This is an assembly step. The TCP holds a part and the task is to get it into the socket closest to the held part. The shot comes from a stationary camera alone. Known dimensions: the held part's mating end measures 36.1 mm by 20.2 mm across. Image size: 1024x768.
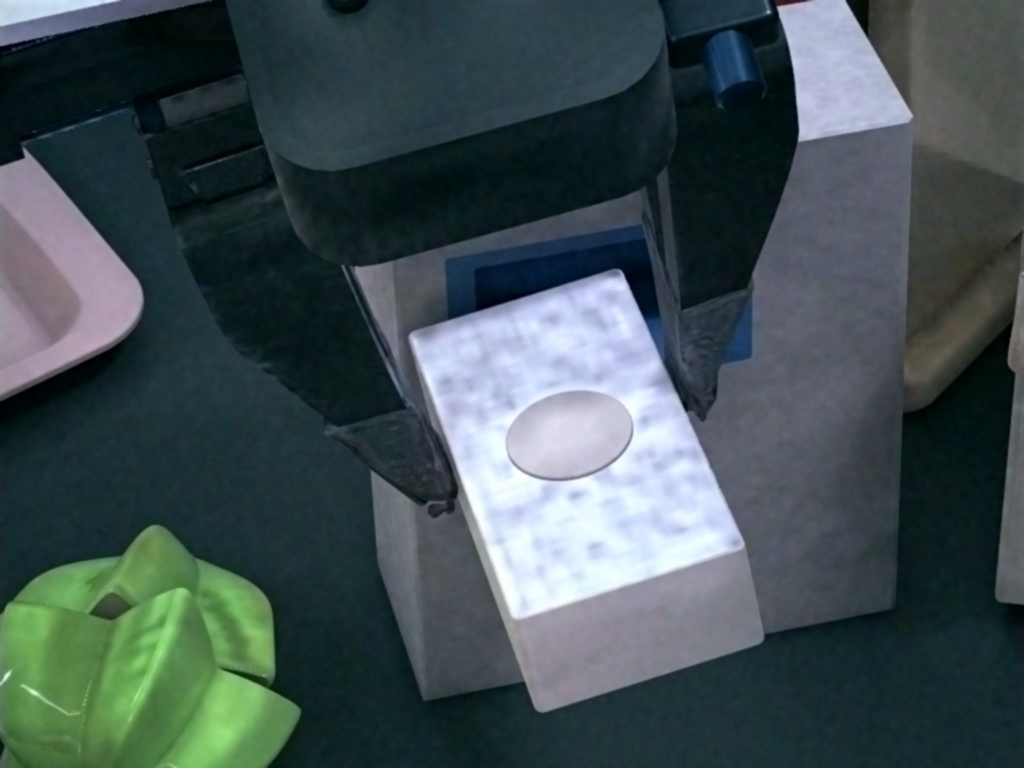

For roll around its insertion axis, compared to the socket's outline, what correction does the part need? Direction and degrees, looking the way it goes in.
Clockwise 9°

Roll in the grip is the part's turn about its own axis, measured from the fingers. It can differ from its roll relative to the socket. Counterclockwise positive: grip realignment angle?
+2°

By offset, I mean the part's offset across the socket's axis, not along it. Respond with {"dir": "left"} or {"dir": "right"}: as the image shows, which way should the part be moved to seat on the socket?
{"dir": "right"}

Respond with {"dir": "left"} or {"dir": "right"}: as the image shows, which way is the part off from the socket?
{"dir": "left"}

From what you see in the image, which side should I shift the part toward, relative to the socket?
The right
